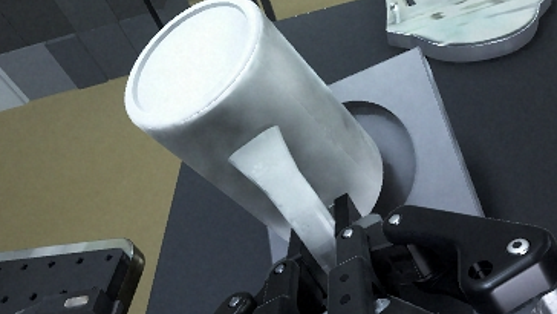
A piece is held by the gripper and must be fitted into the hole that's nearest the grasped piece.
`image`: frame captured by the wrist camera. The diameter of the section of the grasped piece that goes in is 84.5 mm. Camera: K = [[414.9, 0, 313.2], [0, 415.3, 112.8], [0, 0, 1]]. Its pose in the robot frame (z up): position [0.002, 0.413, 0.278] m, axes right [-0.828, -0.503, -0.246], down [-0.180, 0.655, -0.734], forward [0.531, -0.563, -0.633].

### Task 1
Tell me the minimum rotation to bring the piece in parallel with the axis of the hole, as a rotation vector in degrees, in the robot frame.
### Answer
[-13, -3, 2]
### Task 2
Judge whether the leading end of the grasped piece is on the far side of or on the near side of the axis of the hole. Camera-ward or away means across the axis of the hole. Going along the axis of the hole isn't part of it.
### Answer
Far side
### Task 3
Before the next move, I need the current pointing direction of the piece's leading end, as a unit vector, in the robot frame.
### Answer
[-0.07, -0.29, -0.95]
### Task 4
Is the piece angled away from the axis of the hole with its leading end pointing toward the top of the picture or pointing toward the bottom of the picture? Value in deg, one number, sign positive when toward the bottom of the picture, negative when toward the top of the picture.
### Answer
+12
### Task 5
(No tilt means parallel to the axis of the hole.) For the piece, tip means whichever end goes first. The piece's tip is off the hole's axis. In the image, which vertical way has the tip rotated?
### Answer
Down
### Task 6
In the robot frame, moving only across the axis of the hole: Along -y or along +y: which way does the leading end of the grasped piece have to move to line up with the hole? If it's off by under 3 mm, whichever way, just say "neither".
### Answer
-y
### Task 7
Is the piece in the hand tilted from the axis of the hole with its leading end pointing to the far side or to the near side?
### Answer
Near side
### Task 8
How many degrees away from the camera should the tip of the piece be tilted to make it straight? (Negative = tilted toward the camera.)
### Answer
6°
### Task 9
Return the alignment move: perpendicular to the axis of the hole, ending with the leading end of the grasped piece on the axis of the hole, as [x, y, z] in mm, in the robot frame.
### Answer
[-10.8, -13.0, 7.4]
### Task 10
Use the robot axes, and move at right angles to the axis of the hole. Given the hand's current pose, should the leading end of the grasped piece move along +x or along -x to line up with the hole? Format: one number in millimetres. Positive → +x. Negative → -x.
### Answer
-11
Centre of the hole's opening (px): (348, 164)
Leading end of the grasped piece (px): (319, 179)
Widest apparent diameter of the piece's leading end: 134 px
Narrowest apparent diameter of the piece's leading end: 110 px
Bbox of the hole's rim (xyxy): [289, 100, 415, 235]
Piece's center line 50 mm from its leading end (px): (280, 142)
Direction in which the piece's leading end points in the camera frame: [0.44, 0.52, 0.73]
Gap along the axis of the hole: 10 mm
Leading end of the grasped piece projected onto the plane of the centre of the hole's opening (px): (327, 182)
